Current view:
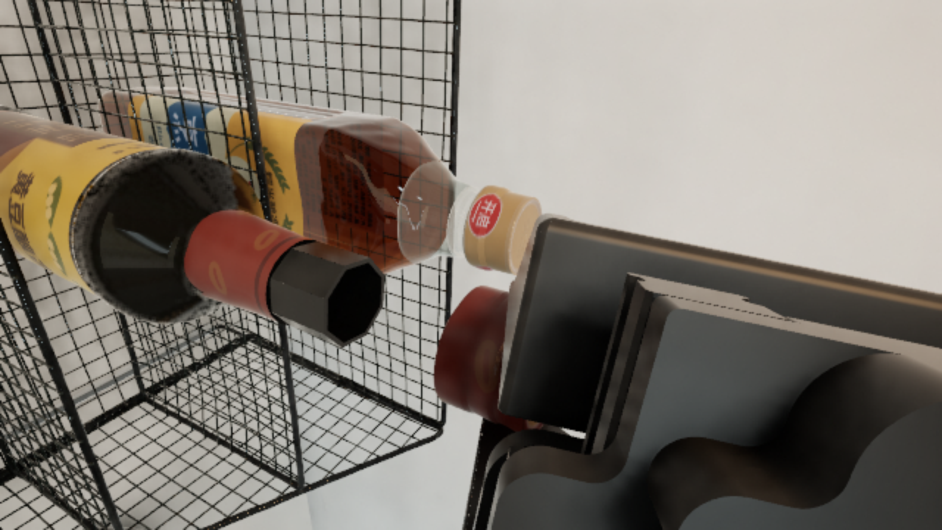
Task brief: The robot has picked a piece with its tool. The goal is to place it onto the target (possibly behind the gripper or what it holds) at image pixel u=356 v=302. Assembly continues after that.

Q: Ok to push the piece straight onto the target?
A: No. Move the piece 2.4 mm to the near side. Then guide it straight on.
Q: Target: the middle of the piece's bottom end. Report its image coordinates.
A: (463, 342)
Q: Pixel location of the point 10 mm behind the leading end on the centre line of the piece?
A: (497, 354)
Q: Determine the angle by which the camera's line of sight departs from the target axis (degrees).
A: 53.3
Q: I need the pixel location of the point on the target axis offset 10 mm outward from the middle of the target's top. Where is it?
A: (384, 312)
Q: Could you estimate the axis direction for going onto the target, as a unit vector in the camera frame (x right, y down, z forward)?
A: [-0.87, -0.25, 0.43]
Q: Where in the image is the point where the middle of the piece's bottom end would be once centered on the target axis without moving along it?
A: (460, 340)
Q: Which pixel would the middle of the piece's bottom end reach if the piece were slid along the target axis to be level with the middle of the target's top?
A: (361, 304)
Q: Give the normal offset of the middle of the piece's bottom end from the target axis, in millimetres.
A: 2.4
